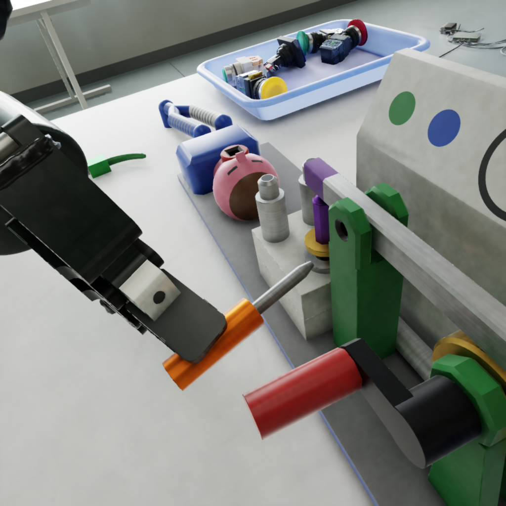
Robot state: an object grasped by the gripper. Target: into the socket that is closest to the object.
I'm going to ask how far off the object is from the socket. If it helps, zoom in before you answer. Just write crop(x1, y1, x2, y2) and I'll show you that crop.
crop(210, 180, 360, 330)
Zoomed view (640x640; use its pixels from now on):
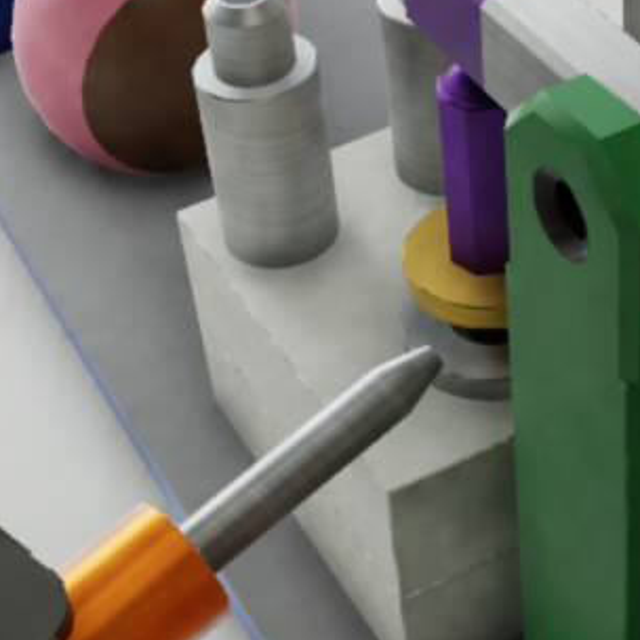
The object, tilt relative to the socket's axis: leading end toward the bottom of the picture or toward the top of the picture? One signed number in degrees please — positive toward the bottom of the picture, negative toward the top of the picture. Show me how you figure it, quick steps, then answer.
Leading end at (433, 356)
30 mm back along its center line: (211, 538)
If it were straight, that would be at (168, 469)
The difference has a component of 78.9 px toward the bottom of the picture
At about 10.12 px/mm, that's 78.9 / 10.12 = 7.8 mm
Its back end leans asin(7.8 / 30) = 15° that way, so its leading end points toward the top of the picture
Final answer: -15
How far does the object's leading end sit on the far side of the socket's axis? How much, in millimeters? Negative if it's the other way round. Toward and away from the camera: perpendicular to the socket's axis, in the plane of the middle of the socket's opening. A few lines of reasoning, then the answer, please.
Leading end at (433, 356), socket at (560, 214)
Gap along the axis ≈ 16.5 mm
Pushed straight in, it lands at (571, 297)
Its miss has a component of 22.3 px further from the camera
Scale that way ≈ 3.9 px/mm
Offset = 22.3 / 3.9 = 5.7 mm
Final answer: 5.7
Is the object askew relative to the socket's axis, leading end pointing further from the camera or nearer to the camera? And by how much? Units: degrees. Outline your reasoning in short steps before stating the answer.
If it were straight, the object would be seen about 72° from end-on
It's seen about 70° from end-on
Its back end leans 72 - 70 = 2° nearer to the camera, so its leading end points further from the camera
Final answer: Further, 2 deg
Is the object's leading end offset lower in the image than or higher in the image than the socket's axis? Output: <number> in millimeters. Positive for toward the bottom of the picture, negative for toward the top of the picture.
8.3
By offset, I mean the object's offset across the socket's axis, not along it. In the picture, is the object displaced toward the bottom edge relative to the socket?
Yes
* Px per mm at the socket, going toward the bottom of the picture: 9.8
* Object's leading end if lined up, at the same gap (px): (417, 273)
